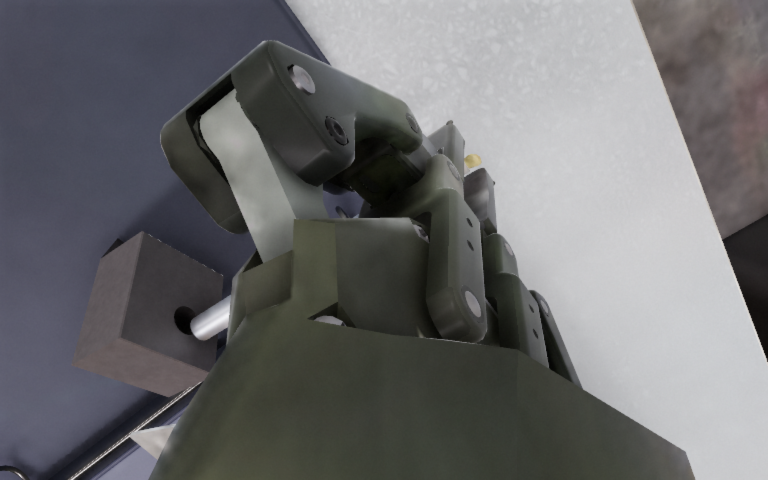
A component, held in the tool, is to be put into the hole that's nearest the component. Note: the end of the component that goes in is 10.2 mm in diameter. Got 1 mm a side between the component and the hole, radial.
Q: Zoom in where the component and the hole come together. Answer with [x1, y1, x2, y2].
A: [140, 280, 240, 380]
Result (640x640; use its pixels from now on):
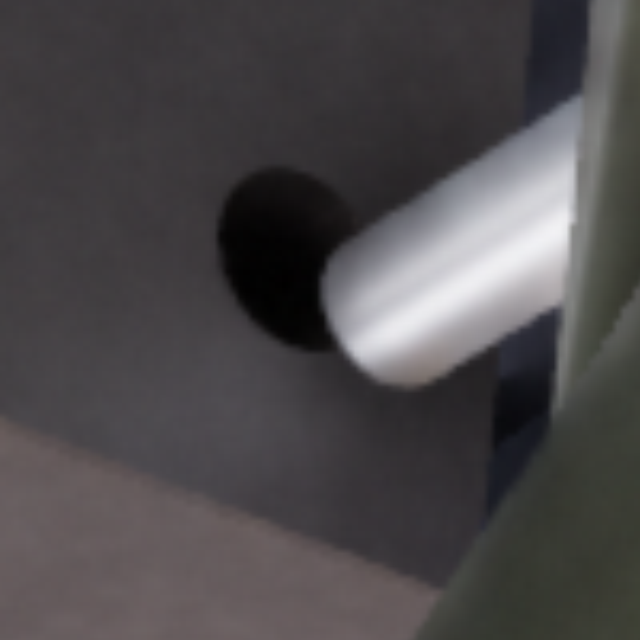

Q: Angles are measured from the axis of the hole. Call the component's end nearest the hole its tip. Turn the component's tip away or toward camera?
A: away

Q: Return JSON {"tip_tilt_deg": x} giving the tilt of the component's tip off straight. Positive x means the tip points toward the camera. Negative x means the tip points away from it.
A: {"tip_tilt_deg": 6}

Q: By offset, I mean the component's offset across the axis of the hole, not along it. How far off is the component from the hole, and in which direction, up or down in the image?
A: 6 mm down

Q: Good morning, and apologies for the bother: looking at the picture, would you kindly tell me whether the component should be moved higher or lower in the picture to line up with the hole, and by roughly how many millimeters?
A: Higher, by 6 mm

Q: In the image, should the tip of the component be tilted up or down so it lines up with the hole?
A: up

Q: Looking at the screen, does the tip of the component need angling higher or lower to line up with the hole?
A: Higher

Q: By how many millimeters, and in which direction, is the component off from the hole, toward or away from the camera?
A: 1 mm away from the camera

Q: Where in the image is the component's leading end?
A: (378, 318)

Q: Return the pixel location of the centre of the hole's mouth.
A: (300, 259)

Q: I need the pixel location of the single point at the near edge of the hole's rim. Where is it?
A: (233, 293)

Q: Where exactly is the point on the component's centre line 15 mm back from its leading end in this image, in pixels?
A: (552, 209)

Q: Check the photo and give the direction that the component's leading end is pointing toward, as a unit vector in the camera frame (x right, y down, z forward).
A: [-0.82, 0.49, 0.29]

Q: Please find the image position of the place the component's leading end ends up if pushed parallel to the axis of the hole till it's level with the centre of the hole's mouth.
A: (354, 330)

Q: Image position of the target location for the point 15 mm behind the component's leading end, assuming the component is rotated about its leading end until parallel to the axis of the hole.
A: (545, 229)

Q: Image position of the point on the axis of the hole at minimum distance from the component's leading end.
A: (323, 246)
